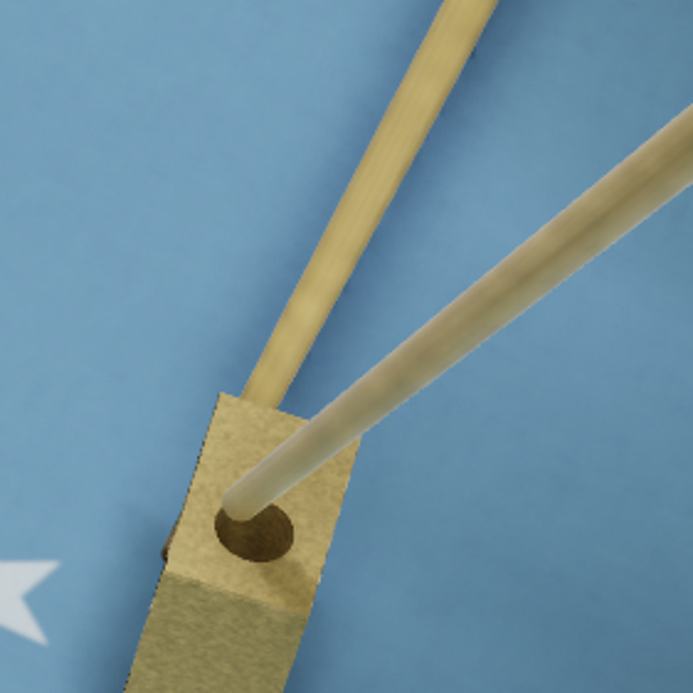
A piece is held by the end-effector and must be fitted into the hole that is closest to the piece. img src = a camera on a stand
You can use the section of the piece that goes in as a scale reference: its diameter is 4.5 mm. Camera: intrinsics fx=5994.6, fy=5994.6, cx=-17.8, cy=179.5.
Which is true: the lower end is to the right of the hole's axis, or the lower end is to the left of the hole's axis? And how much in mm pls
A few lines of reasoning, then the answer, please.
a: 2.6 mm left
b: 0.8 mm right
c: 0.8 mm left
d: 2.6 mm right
Lower end at (238,504), hole at (254,529)
Gap along the axis ≈ 4.5 mm
Pushed straight in, it lands at (230,528)
Its miss has a component of 23.2 px to the left
Scale that way ≈ 8.89 px/mm
Offset = 23.2 / 8.89 = 2.6 mm
=> a
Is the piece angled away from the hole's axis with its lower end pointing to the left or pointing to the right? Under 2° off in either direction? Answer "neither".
Left
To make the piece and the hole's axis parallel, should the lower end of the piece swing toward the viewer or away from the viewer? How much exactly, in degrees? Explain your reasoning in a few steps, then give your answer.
Lower end at (238,504)
50 mm back along its center line: (386,386)
If it were straight, that would be at (332,220)
The difference has a component of 115.4 px toward the viewer
At about 7.13 px/mm, that's 115.4 / 7.13 = 16.2 mm
Its rear end leans asin(16.2 / 50) = 19° that way, so its lower end points away from the viewer
=> 19° toward
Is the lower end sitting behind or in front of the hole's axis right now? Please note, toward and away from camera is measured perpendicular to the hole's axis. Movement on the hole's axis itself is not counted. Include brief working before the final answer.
Lower end at (238,504), hole at (254,529)
Gap along the axis ≈ 4.5 mm
Pushed straight in, it lands at (230,528)
Its miss has a component of 7.0 px toward the viewer
Scale that way ≈ 6.9 px/mm
Offset = 7.0 / 6.9 = 1.0 mm
=> In front
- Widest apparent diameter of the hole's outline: 82 px
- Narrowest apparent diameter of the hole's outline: 63 px
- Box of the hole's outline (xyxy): [214, 497, 294, 562]
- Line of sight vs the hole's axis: 39°
